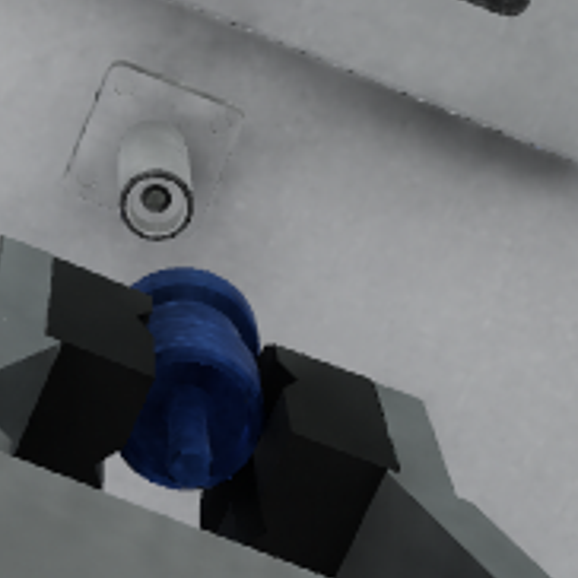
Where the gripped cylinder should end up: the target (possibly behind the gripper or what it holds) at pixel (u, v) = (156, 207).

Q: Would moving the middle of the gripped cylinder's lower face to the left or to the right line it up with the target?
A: left
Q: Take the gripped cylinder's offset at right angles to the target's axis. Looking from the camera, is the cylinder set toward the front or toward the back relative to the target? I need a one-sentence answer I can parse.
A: It is set toward the back.
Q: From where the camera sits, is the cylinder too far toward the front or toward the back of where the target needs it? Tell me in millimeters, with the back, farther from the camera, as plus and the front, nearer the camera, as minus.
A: +1.0 mm
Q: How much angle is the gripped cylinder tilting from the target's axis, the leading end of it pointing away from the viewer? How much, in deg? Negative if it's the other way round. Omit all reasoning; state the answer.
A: 0.0
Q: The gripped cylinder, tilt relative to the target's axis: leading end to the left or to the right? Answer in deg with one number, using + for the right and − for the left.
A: -0.1
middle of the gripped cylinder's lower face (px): (181, 334)
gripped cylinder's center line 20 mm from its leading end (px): (190, 457)
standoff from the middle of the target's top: 2.64 cm
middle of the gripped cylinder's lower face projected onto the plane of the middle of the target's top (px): (173, 215)
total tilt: 0.1°
